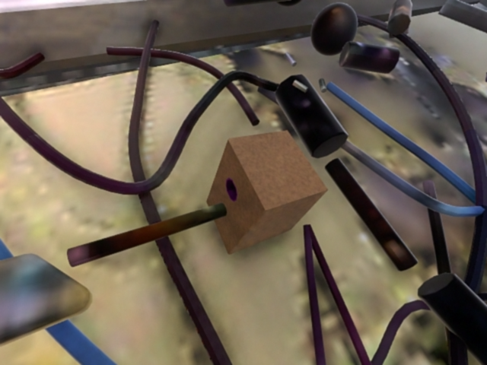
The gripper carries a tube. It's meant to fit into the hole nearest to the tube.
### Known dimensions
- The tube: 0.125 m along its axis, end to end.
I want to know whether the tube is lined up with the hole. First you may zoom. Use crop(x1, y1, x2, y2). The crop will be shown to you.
crop(140, 160, 270, 290)
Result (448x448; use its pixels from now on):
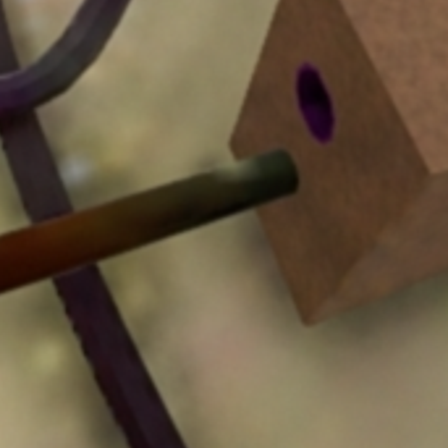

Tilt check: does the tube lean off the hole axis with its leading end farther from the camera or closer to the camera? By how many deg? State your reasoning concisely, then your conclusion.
If it were straight, the tube would be seen about 69° from end-on
It's seen about 69° from end-on
Its back end leans 69 - 69 = 0°
So: 0°

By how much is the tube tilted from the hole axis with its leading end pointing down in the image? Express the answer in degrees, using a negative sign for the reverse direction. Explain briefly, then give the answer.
Leading end at (289, 170)
20 mm back along its center line: (94, 227)
If it were straight, that would be at (95, 228)
The difference has a component of 0.9 px up in the image
At about 10.83 px/mm, that's 0.9 / 10.83 = 0.1 mm
Its back end leans asin(0.1 / 20) = 0° that way
So: 0
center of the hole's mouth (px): (314, 103)
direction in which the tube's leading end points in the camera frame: [0.86, -0.21, 0.47]

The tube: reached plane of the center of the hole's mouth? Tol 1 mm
no
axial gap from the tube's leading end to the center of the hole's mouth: 5.4 mm
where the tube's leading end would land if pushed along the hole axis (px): (333, 157)
